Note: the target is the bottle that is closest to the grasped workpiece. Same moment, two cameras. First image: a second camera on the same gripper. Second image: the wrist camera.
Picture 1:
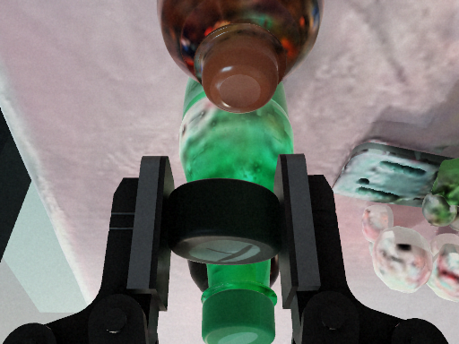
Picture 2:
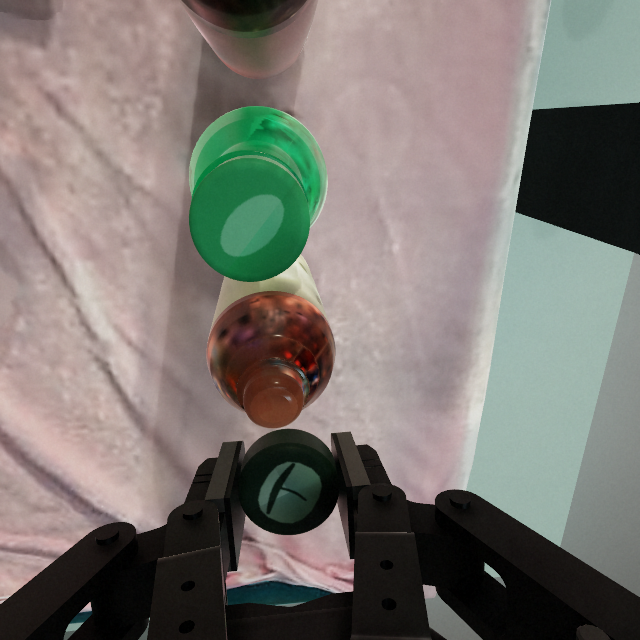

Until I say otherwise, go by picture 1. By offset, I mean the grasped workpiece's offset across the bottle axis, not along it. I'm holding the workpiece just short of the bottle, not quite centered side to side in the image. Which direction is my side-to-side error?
Leftward.
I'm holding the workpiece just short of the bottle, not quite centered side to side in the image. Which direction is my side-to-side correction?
Rightward.
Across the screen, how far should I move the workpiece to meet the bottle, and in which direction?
4.8 mm to the right
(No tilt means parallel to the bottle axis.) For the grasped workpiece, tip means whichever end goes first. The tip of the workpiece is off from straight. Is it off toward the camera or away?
toward
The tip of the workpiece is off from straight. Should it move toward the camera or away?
away
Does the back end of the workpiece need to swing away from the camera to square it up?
No
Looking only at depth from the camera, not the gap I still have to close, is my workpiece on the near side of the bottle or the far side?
It's on the far side.
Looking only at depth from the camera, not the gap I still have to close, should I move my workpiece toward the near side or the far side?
Toward the near side.
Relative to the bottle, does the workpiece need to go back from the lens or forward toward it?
Forward toward the lens, 4.3 mm.
